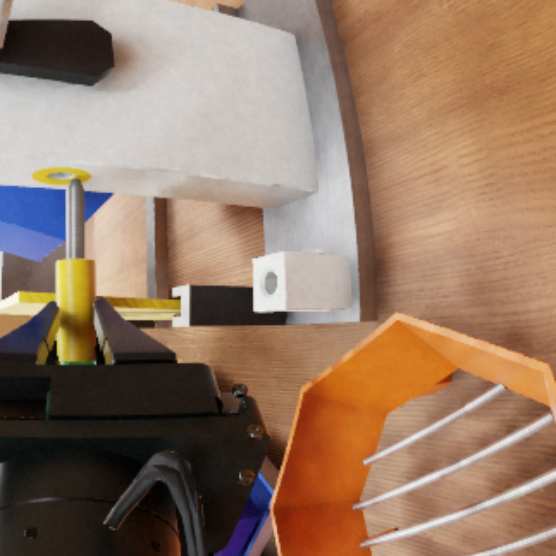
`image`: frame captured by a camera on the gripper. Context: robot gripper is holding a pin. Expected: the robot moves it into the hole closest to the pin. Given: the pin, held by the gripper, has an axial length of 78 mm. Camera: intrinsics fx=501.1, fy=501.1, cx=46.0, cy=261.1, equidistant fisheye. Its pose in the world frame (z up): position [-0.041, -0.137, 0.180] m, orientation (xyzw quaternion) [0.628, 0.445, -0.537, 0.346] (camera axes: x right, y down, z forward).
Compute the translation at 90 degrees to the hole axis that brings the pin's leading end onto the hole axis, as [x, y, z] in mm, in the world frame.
[0.1, 0.2, 6.4]
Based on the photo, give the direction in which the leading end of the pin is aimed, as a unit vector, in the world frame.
[-0.97, 0.22, 0.01]
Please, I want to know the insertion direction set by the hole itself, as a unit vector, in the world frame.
[-0.97, 0.24, 0.00]
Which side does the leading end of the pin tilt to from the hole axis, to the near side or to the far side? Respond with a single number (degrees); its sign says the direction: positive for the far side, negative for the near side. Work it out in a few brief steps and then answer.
If it were straight, the pin would be seen about 73° from end-on
It's seen about 72° from end-on
Its back end leans 73 - 72 = 1° to the near side, so its leading end points to the far side
Final answer: 1
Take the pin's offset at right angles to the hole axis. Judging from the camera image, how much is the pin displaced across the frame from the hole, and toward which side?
6.1 mm toward the right
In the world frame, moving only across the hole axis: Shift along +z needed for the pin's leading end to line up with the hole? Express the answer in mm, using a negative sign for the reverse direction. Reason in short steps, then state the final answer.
Move right ≈ -6.1 mm, along [0.05, 0.22, -0.97]
Move to the far side ≈ -1.7 mm, along [-0.23, -0.95, -0.23]
z: -6.1 × -0.97 + -1.7 × -0.23 = 6.3 mm
Final answer: 6.3
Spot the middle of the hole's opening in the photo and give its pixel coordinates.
(61, 176)
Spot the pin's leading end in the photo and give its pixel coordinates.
(75, 179)
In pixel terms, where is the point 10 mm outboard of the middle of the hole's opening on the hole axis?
(61, 198)
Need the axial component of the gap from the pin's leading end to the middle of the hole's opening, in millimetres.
0.8 mm
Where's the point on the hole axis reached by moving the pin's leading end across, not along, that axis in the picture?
(61, 178)
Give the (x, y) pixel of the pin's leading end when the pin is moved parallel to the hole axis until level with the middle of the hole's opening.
(75, 177)
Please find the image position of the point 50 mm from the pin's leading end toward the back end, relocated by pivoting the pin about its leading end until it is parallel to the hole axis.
(74, 294)
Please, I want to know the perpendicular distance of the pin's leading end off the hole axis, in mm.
6.4 mm
